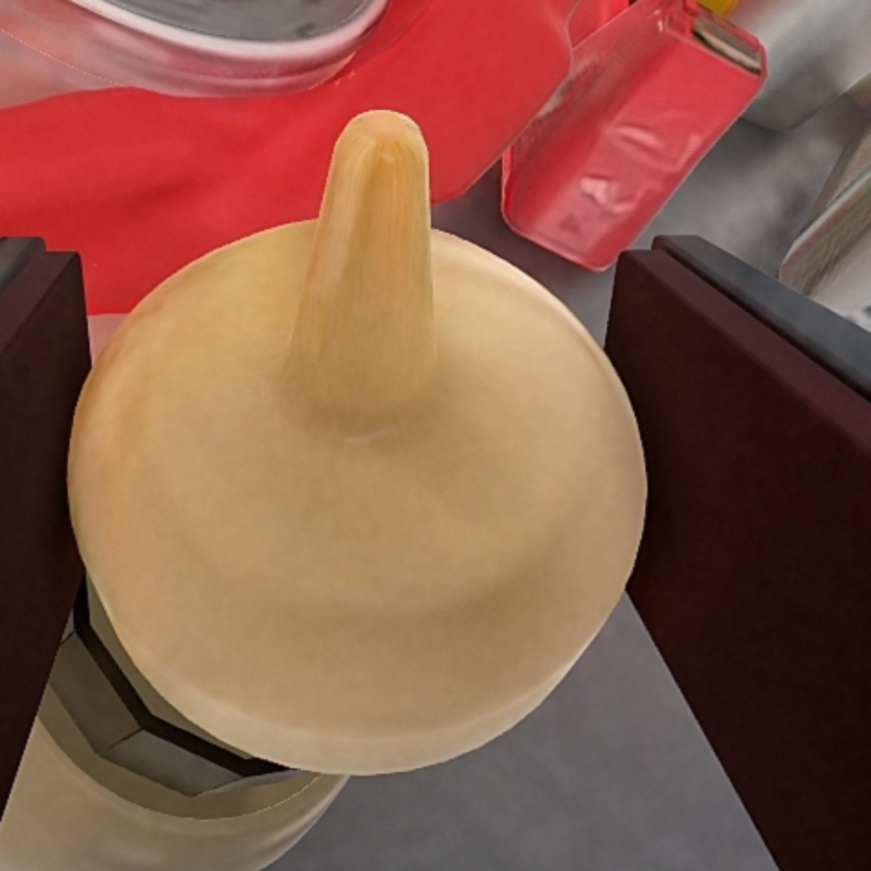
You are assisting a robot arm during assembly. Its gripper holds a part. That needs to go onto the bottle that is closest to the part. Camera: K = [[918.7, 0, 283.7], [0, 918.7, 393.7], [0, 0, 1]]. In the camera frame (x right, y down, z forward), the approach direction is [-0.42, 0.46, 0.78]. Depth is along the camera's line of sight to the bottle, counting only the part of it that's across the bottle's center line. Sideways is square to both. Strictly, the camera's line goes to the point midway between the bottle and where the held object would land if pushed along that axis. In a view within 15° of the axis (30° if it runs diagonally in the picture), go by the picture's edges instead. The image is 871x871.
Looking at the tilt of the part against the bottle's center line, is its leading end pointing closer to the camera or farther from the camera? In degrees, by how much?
Farther, 17.8°

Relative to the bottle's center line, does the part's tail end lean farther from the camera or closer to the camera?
Closer

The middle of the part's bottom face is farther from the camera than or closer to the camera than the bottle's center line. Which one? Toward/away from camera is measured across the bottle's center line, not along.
Farther

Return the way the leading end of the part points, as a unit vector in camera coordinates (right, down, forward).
[0.01, 0.55, 0.83]

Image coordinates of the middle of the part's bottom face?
[346, 513]

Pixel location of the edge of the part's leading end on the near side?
[158, 696]

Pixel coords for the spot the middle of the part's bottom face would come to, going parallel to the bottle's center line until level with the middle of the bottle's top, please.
[289, 556]

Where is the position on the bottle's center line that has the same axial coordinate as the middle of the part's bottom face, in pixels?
[315, 521]

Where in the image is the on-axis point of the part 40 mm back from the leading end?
[381, 147]

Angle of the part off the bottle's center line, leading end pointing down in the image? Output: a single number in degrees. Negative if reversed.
19.1

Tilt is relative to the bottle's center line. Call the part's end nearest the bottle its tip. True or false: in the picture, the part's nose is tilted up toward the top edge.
False
